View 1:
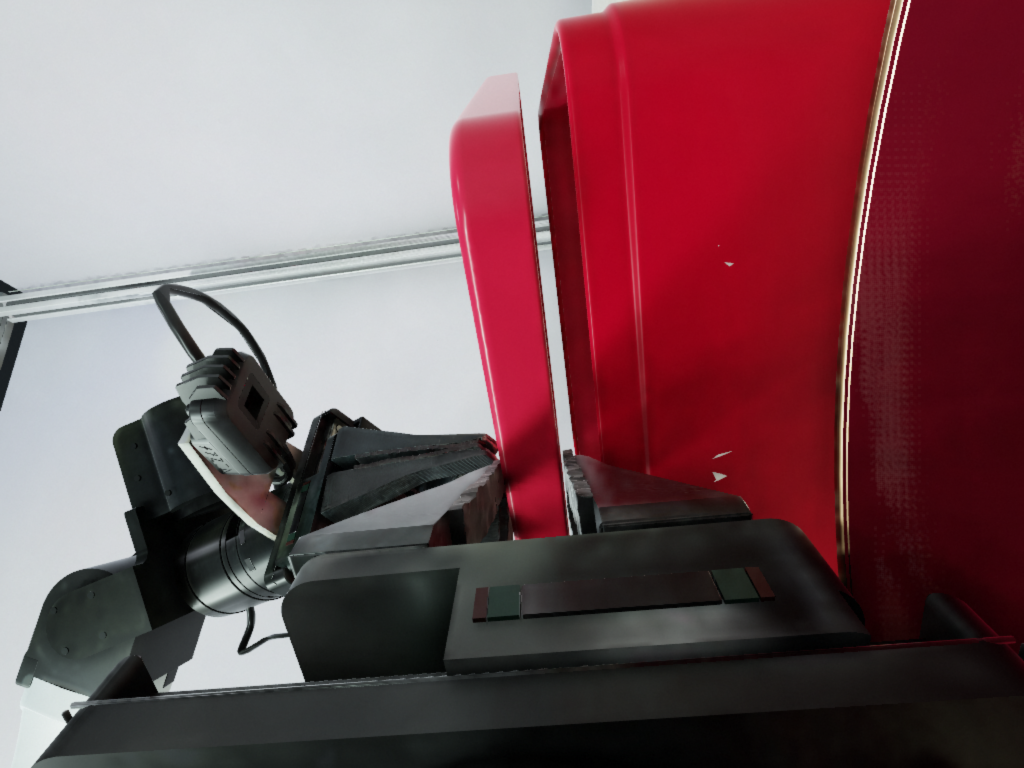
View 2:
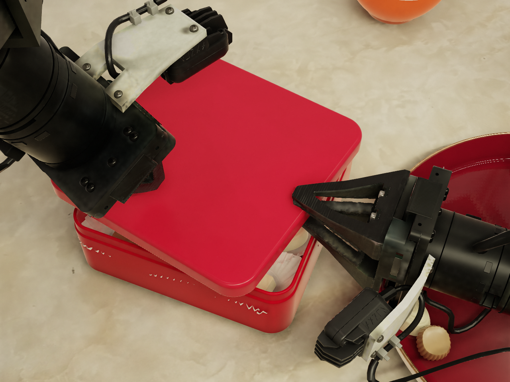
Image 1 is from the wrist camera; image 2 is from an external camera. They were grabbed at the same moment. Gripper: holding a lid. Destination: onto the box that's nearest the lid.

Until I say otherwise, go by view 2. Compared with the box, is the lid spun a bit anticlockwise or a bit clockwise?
clockwise
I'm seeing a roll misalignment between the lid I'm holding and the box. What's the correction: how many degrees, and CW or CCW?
11.9° CCW
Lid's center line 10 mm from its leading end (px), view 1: [523, 347]
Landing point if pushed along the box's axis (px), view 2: [211, 169]
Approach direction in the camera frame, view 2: [-0.01, 0.60, 0.80]
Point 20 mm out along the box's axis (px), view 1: [519, 350]
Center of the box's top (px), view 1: [570, 343]
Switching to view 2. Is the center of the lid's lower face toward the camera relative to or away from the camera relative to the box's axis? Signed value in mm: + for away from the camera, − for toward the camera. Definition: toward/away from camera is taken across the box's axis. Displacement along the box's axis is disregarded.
2.0
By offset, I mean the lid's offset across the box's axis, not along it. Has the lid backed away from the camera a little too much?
Yes
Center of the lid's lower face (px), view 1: [548, 345]
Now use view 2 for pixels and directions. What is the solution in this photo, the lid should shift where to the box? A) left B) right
B
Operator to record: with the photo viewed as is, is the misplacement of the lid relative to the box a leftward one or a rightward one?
Leftward
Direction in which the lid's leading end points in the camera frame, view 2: [0.00, 0.61, 0.79]
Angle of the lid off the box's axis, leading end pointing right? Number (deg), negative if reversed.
0.5
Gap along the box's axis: 8.5 mm
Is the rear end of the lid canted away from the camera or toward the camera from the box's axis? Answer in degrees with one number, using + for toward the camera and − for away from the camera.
-0.6
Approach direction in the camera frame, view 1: [0.99, -0.12, -0.06]
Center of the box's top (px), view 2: [220, 171]
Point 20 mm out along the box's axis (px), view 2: [220, 155]
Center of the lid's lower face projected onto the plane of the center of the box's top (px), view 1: [569, 342]
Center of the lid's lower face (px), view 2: [210, 162]
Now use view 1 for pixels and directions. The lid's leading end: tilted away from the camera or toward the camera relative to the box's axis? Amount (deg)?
0.6 degrees toward
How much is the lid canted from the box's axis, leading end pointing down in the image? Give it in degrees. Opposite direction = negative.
0.5
